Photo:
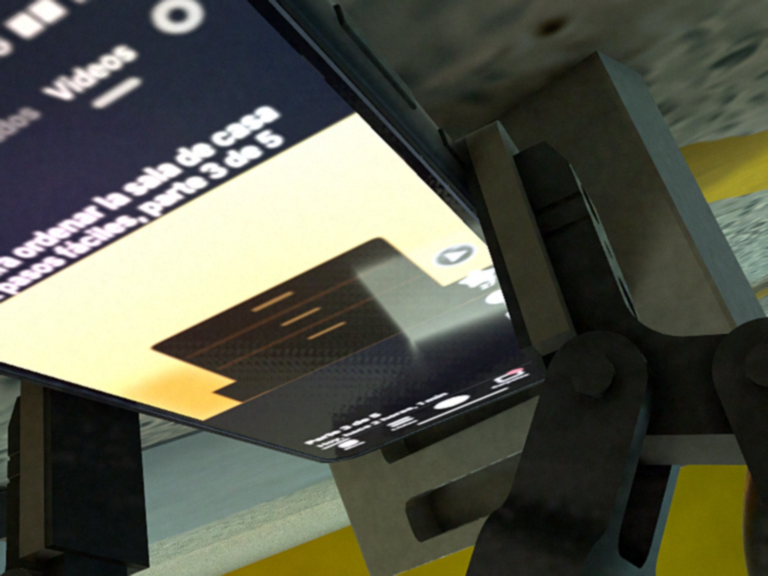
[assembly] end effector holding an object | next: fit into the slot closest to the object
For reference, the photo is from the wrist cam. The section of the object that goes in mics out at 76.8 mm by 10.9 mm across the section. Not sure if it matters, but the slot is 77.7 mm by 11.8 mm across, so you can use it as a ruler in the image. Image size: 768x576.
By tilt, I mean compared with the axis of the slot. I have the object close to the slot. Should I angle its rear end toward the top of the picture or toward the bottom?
Bottom
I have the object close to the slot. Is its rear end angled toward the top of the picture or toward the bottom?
Top
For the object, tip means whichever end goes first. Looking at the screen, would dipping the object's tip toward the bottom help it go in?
No
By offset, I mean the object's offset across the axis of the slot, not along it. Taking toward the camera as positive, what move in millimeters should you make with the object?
2.2 mm
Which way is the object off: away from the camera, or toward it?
away
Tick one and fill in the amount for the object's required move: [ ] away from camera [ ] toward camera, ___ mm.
Toward camera, 2.2 mm
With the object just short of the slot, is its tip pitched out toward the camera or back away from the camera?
Back away from the camera
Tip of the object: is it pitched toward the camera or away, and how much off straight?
Away, 13°
